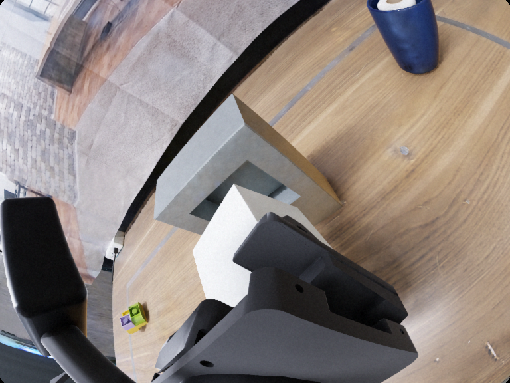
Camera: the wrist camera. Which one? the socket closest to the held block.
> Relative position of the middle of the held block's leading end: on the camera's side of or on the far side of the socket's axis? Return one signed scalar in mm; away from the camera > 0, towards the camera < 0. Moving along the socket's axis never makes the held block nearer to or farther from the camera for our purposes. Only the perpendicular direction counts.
-1.0
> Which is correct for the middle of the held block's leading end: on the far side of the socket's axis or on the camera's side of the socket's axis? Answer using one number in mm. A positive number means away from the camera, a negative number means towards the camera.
-1.0
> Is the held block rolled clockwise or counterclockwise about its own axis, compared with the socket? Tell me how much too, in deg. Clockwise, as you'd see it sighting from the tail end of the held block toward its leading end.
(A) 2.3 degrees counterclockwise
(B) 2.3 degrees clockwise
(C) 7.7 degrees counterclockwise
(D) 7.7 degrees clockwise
C
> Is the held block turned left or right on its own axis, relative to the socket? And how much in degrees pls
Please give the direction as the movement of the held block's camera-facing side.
7.7 degrees left
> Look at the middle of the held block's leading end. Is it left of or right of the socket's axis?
left
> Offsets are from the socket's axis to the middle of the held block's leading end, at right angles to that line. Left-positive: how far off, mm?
5.2 mm
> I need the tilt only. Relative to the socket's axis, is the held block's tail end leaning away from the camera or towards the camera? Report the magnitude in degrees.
10.3 degrees towards
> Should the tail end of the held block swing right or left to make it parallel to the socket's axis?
left
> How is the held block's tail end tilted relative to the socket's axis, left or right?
right
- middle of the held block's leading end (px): (246, 229)
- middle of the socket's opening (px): (247, 205)
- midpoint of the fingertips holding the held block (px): (265, 255)
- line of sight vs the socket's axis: 52.6 degrees
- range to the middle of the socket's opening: 18.4 cm
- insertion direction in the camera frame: [-0.24, -0.73, 0.65]
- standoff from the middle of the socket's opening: 23.6 mm
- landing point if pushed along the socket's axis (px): (240, 206)
